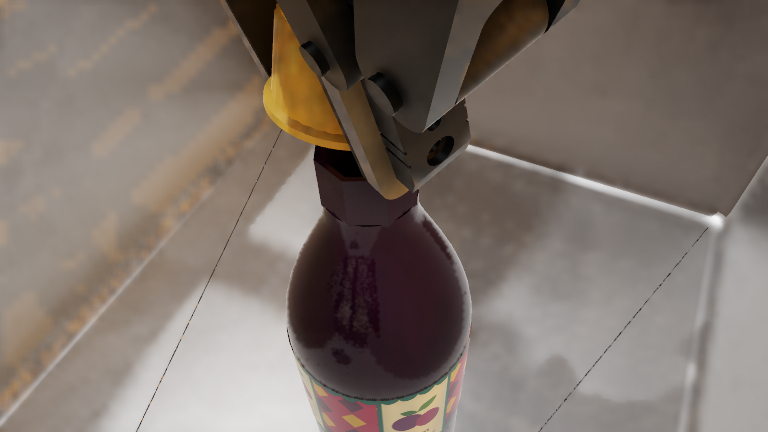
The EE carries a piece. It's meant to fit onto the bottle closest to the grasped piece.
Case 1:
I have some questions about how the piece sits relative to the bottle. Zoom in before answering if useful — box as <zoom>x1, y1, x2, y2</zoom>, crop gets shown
<zoom>210, 0, 510, 300</zoom>
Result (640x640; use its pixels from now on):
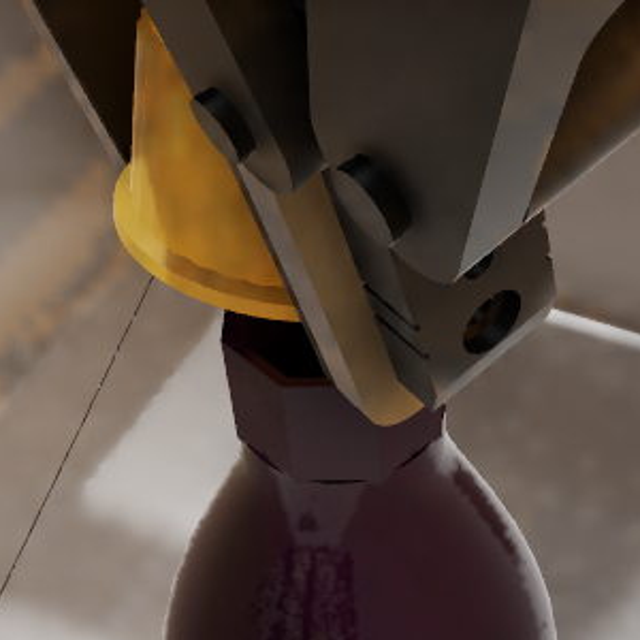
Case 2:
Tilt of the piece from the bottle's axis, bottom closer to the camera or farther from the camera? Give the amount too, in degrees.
closer, 7.3°
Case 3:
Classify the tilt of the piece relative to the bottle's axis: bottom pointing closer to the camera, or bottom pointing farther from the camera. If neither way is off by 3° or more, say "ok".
closer
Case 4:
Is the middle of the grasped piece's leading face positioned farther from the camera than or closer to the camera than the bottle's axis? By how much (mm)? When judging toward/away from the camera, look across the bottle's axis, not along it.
closer, 4 mm
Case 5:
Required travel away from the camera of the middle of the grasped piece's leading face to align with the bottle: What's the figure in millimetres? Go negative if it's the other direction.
+4
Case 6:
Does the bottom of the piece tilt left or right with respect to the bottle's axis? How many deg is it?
left, 12.0°
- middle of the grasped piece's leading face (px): (281, 223)
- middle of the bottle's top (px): (332, 307)
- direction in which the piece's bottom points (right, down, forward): [-0.16, 0.74, 0.66]
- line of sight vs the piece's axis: 58.9°
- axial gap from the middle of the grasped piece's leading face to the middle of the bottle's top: 16 mm
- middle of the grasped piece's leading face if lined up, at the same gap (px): (324, 195)
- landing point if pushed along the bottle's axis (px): (294, 335)
